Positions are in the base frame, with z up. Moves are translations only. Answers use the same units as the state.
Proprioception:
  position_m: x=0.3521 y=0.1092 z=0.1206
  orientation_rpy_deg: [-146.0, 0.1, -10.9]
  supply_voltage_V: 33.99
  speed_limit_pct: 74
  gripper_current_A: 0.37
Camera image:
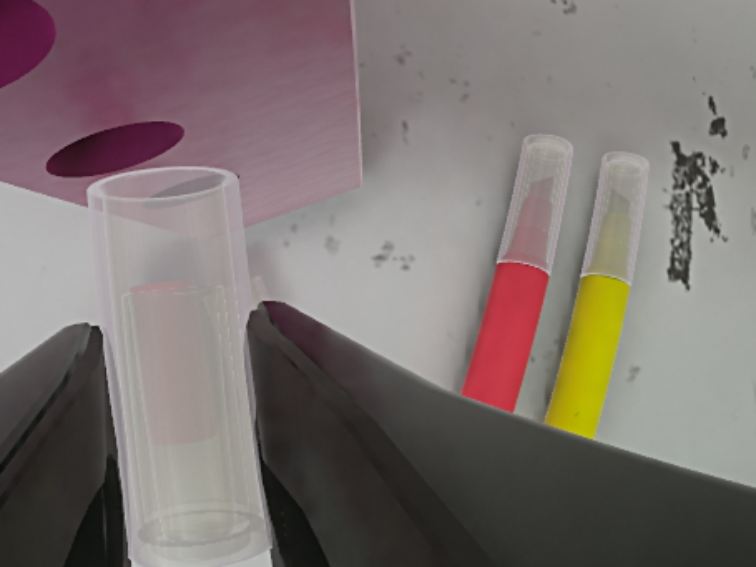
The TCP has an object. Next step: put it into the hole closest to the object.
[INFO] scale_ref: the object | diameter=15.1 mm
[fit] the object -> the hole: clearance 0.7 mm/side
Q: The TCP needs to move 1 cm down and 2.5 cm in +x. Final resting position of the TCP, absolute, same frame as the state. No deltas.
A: x=0.3771 y=0.1092 z=0.1106
